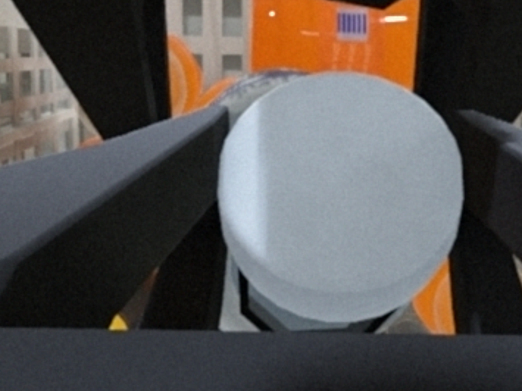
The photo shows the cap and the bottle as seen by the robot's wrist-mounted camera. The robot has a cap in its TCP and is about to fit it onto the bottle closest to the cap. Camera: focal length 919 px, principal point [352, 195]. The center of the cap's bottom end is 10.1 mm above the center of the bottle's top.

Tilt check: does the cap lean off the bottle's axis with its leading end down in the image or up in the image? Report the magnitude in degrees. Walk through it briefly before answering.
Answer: Leading end at [339, 213]
10 mm back along its center line: [341, 179]
If it were straight, that would be at [348, 227]
The difference has a component of 46.3 px up in the image
At about 8.22 px/mm, that's 46.3 / 8.22 = 5.6 mm
Its tail end leans asin(5.6 / 10) = 34° that way, so its leading end points down in the image
Answer: down, 34°
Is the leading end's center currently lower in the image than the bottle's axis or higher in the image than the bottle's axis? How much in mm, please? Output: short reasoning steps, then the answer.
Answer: Leading end at [339, 213], bottle at [320, 276]
Gap along the axis ≈ 10.1 mm
Pushed straight on, it lands at [331, 200]
Its miss has a component of 75.6 px up in the image
Scale that way ≈ 6.91 px/mm
Offset = 75.6 / 6.91 = 10.9 mm
Answer: higher, 10.9 mm
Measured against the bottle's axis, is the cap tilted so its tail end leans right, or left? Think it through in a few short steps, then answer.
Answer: Leading end at [339, 213]
10 mm back along its center line: [341, 179]
If it were straight, that would be at [348, 227]
The difference has a component of 5.5 px left
At about 8.29 px/mm, that's 5.5 / 8.29 = 0.7 mm
Its tail end leans asin(0.7 / 10) = 4° that way, so its leading end points right
Answer: left
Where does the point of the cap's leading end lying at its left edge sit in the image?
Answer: [223, 218]
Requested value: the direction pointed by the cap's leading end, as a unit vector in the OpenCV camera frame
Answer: [-0.04, 0.43, 0.90]
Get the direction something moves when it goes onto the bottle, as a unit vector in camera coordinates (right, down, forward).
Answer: [-0.12, -0.16, 0.98]
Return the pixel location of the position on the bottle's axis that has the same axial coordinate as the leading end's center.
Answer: [327, 295]
